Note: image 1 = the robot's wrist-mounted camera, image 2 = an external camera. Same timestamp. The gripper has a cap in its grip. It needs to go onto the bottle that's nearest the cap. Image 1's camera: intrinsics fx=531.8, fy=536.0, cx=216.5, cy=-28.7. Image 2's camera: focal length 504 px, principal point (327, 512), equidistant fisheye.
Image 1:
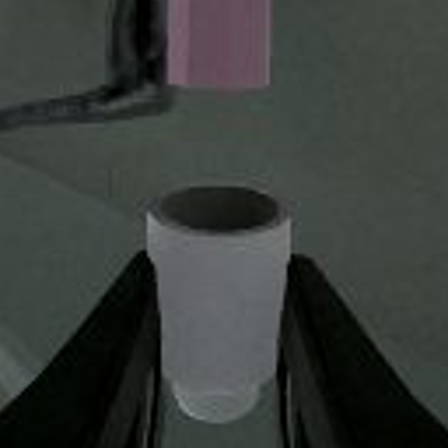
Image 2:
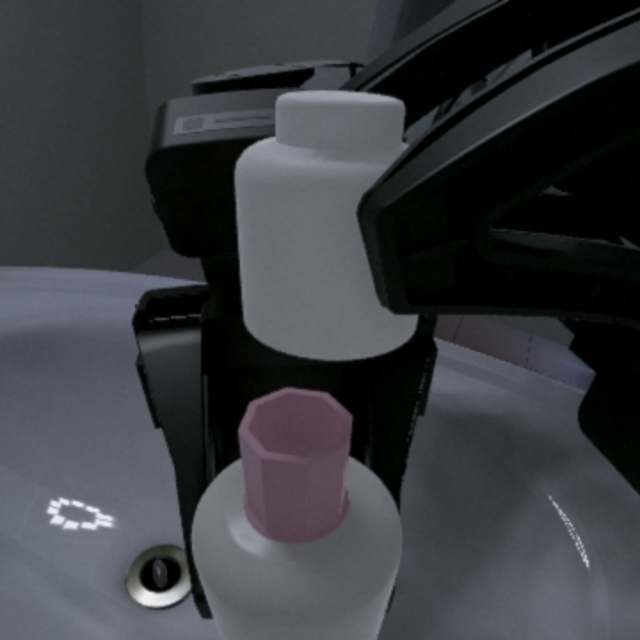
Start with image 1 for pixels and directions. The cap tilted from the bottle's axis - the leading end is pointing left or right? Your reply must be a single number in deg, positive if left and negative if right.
0
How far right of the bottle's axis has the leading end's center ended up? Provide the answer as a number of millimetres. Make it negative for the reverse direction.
0.4
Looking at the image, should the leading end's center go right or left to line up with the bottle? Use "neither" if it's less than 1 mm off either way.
neither
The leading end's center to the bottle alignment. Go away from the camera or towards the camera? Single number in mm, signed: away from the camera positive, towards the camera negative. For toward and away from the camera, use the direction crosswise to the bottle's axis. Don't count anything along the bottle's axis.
4.6
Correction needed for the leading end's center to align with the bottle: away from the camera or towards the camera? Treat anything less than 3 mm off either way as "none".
Away
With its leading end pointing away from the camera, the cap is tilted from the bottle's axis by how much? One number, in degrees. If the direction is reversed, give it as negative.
-1
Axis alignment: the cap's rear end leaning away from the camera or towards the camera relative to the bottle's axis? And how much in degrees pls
Away, 1°
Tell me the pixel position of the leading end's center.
(219, 205)
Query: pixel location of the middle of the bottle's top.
(219, 82)
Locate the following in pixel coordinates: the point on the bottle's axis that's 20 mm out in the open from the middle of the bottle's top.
(217, 198)
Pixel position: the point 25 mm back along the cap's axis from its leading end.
(216, 362)
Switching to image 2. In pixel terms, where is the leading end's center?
(330, 311)
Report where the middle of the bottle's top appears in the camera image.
(297, 422)
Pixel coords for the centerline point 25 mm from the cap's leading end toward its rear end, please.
(339, 131)
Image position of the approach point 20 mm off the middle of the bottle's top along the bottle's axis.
(298, 313)
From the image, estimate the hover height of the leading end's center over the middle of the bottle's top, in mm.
19.6 mm
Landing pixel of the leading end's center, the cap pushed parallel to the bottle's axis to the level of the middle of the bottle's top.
(324, 417)
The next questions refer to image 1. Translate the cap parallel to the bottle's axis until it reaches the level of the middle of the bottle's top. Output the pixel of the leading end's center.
(221, 86)
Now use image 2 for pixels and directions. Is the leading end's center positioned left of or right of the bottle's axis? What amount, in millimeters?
Right, 4.4 mm
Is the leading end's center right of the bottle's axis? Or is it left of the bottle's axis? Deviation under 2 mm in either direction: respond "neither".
Right
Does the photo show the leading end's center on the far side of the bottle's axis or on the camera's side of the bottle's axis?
Far side
